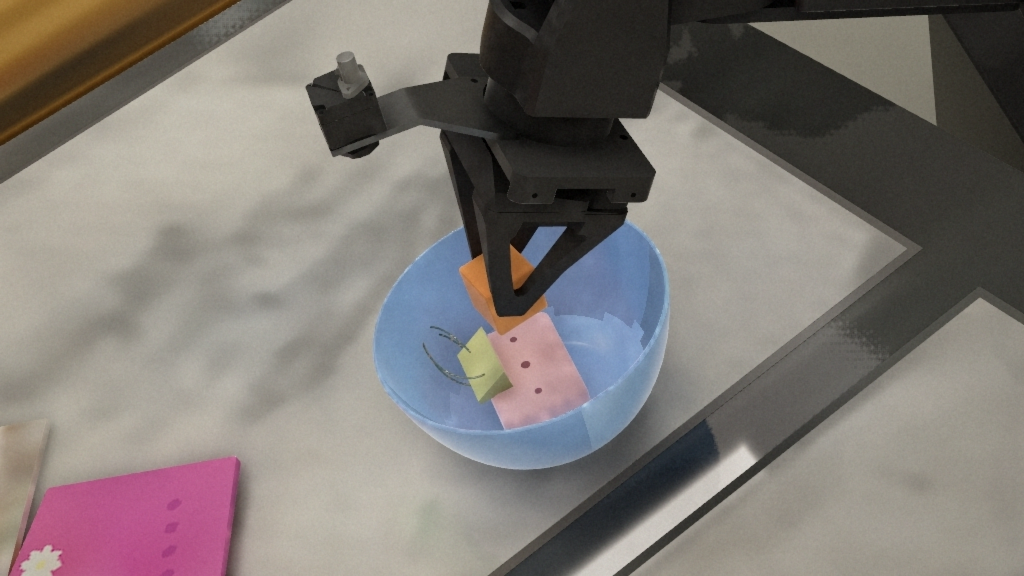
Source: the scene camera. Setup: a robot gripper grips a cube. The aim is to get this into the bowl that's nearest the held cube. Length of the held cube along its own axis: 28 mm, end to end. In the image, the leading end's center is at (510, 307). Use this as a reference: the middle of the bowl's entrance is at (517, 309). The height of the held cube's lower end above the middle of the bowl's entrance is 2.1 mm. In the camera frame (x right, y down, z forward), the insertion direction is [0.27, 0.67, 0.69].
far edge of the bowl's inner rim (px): (479, 219)
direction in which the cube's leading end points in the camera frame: [0.25, 0.67, 0.69]
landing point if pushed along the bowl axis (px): (512, 309)

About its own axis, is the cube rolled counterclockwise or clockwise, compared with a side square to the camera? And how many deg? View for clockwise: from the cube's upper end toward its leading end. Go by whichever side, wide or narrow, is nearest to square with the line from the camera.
counterclockwise, 16.3 degrees

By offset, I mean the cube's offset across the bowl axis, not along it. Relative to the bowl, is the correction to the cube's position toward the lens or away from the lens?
Toward the lens

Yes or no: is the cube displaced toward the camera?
No
